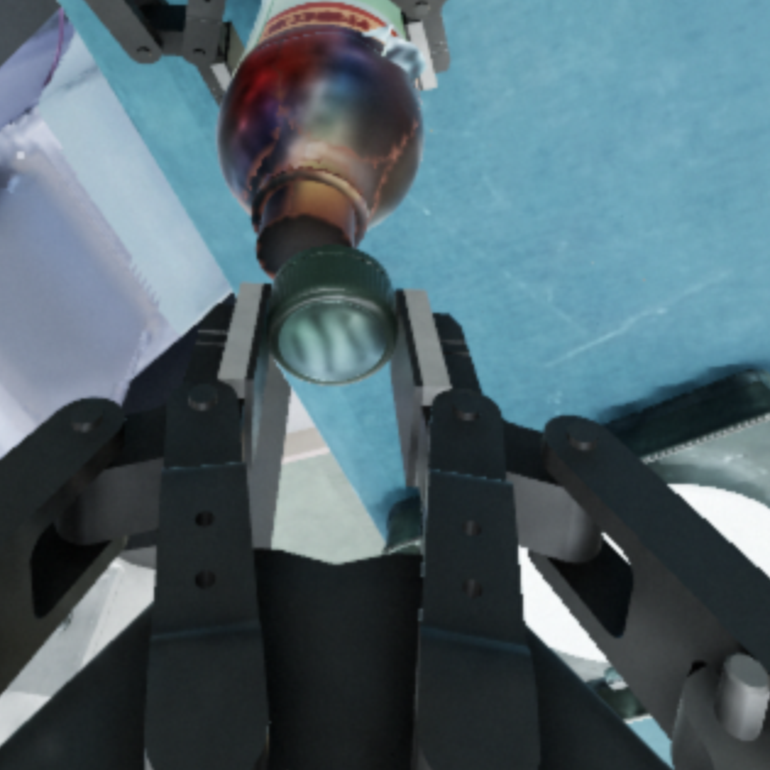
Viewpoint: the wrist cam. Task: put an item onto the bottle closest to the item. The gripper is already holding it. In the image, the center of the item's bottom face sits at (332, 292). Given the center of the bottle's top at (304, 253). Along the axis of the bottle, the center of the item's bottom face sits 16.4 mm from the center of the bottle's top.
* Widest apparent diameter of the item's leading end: 122 px
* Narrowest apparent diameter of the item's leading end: 94 px
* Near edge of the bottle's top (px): (308, 213)

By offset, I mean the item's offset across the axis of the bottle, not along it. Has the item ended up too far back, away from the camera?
No
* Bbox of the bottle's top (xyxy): [255, 213, 353, 290]
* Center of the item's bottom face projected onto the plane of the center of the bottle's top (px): (335, 247)
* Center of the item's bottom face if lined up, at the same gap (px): (298, 298)
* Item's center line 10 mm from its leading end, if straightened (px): (329, 323)
